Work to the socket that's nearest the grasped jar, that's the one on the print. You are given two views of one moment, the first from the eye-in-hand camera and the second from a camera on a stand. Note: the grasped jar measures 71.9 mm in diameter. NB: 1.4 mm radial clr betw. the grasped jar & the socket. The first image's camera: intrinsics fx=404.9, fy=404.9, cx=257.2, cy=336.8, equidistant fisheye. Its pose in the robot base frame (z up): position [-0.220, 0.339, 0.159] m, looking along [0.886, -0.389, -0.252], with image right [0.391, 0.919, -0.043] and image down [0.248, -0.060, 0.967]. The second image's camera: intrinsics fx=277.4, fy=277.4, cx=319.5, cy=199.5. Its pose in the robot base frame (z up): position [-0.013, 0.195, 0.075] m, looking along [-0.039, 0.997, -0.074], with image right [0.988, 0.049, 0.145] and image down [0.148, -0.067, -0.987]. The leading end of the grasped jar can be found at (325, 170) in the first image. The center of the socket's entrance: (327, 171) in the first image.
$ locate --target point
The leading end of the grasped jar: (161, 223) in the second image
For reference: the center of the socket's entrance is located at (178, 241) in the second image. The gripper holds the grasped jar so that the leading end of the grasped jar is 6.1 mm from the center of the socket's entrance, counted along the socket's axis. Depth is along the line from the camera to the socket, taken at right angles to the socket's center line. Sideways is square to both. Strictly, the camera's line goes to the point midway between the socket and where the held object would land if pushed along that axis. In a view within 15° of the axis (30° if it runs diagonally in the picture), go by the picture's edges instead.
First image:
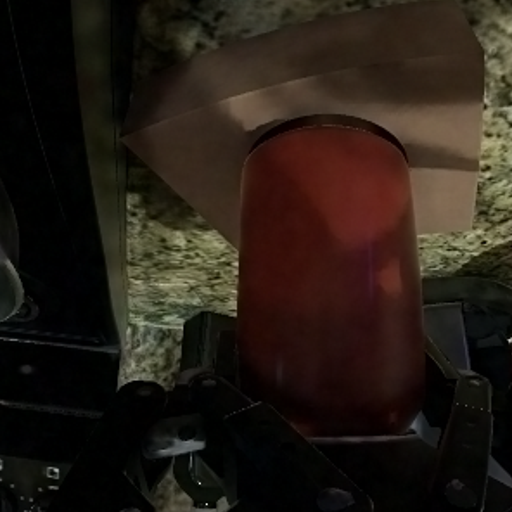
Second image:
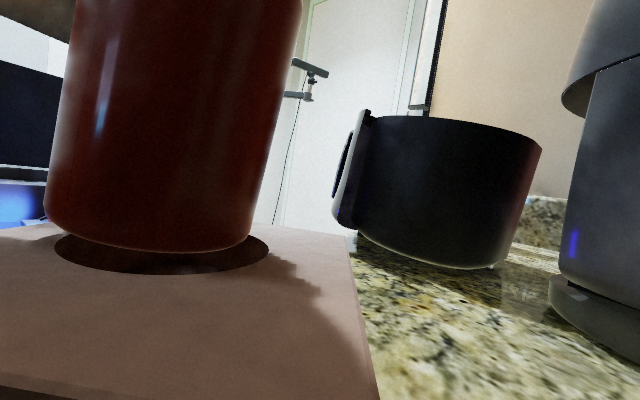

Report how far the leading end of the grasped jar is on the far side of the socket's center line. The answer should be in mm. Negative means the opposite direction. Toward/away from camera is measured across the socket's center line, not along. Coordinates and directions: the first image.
-8.6
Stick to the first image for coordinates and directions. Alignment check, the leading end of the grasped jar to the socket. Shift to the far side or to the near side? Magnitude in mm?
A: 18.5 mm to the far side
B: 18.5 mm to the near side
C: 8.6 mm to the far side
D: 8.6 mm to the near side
C
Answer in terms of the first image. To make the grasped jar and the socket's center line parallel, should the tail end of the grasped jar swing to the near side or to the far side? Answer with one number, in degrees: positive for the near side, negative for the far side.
+7
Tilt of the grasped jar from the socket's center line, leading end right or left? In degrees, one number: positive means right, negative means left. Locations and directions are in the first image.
0
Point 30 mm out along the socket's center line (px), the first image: (329, 226)
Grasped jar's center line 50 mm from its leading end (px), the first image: (329, 279)
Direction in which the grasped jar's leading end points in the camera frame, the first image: [0.02, -0.99, 0.14]
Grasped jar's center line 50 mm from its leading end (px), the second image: (186, 105)
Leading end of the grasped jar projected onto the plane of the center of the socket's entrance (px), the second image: (160, 238)
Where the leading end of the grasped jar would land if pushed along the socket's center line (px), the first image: (324, 159)
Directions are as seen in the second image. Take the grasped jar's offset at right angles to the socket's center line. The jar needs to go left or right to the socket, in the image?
Right
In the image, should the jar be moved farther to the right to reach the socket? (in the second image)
Yes
